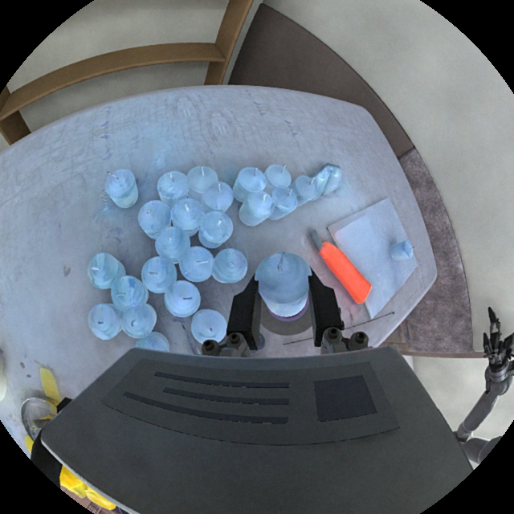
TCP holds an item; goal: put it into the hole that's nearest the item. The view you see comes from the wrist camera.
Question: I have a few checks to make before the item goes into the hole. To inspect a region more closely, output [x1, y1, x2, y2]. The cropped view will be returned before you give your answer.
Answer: [230, 250, 330, 350]
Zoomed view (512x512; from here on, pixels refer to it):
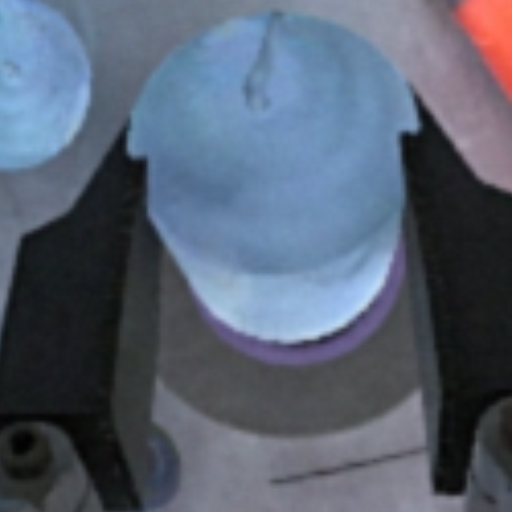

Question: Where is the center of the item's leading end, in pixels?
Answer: (289, 246)

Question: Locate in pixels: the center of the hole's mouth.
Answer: (294, 255)

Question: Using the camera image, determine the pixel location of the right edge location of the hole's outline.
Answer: (387, 250)

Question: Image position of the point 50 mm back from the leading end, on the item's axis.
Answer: (266, 96)

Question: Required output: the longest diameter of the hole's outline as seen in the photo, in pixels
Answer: 185 px

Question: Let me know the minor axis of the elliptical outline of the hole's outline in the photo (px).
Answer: 180 px

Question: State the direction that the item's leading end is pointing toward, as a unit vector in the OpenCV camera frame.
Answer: [0.18, 0.54, 0.83]

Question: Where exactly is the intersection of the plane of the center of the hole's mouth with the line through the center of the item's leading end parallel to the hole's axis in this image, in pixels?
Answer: (298, 268)

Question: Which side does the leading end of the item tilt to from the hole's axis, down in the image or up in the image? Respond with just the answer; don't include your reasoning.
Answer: down

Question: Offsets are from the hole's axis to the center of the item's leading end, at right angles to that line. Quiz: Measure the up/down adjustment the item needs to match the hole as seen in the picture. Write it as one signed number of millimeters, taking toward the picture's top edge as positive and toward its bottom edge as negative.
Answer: +3 mm
